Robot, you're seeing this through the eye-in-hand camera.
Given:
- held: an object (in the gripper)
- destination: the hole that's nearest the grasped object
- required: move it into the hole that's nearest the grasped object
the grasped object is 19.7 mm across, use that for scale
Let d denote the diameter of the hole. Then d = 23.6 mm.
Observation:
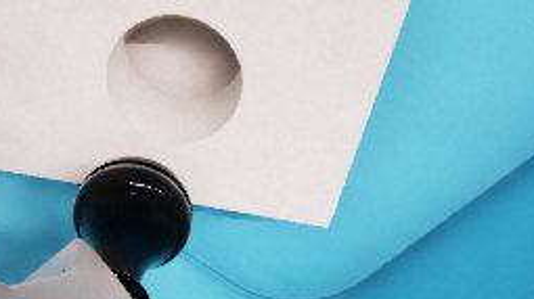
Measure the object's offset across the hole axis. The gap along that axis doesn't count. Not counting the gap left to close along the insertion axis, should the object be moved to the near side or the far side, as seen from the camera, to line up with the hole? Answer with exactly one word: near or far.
near

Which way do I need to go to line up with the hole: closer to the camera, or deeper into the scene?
Closer to the camera.

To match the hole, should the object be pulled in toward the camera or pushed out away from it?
Pulled in
